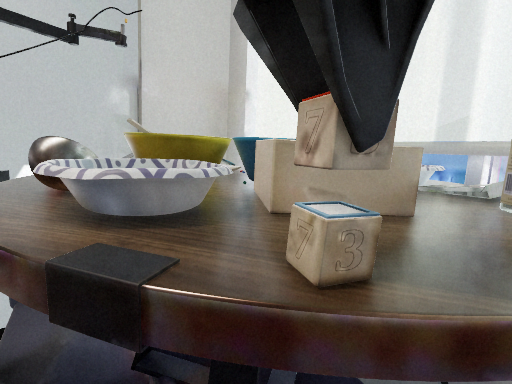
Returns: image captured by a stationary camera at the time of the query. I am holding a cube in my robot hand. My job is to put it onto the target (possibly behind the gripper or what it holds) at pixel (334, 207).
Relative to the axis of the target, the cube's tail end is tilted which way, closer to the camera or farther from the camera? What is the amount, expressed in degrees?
0°
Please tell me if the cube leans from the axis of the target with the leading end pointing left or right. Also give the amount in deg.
1° right
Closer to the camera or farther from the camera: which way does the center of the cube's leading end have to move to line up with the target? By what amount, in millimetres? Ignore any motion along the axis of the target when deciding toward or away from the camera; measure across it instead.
Hard to tell from this view: probably between 9.0 mm closer and 2.0 mm farther. I'd look again from closer, or from another side.
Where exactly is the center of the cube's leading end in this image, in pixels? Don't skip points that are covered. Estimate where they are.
(339, 167)
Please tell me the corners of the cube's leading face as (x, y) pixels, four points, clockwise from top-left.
(292, 165), (345, 165), (392, 169), (330, 170)
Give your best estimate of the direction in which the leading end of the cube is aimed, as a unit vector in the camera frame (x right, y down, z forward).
[-0.02, 0.99, 0.14]
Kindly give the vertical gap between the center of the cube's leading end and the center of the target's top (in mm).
17.9
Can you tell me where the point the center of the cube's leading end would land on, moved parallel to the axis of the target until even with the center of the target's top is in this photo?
(335, 207)
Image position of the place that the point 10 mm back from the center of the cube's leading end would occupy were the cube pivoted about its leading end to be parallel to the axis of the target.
(341, 144)
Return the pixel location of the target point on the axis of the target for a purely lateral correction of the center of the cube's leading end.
(338, 167)
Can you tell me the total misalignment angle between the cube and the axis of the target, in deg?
1
